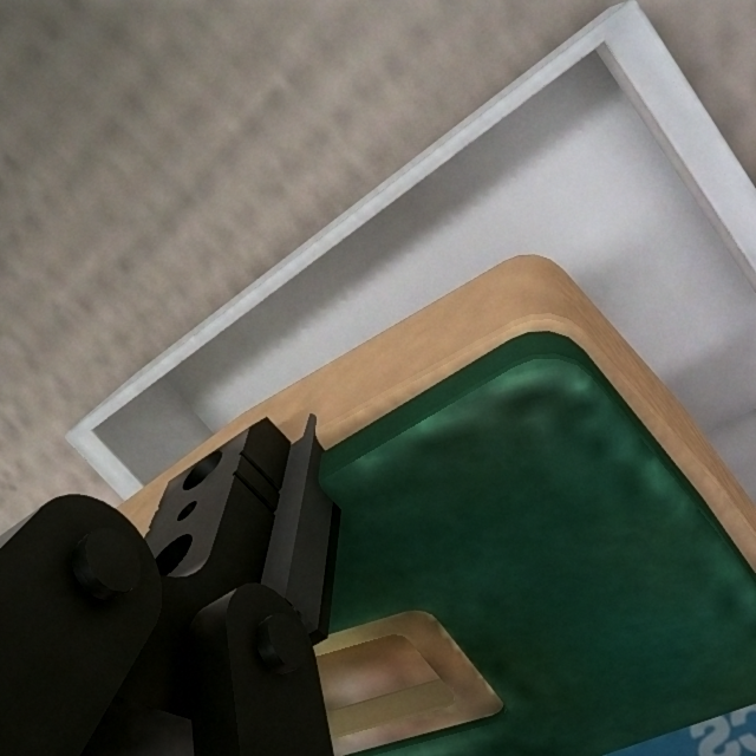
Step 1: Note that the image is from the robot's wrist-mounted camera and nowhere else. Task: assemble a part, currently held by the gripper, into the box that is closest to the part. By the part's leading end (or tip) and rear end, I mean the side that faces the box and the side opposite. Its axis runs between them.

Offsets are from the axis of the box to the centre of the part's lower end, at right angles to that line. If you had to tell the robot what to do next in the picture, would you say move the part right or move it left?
I'd say move it right.
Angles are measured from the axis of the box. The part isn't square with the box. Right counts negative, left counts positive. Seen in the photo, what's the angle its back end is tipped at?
-7°
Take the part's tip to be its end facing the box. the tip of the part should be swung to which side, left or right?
right
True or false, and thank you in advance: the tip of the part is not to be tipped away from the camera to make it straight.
False
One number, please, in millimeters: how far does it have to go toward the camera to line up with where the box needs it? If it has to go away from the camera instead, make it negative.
+12 mm
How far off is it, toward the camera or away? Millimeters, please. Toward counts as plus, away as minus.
-12 mm
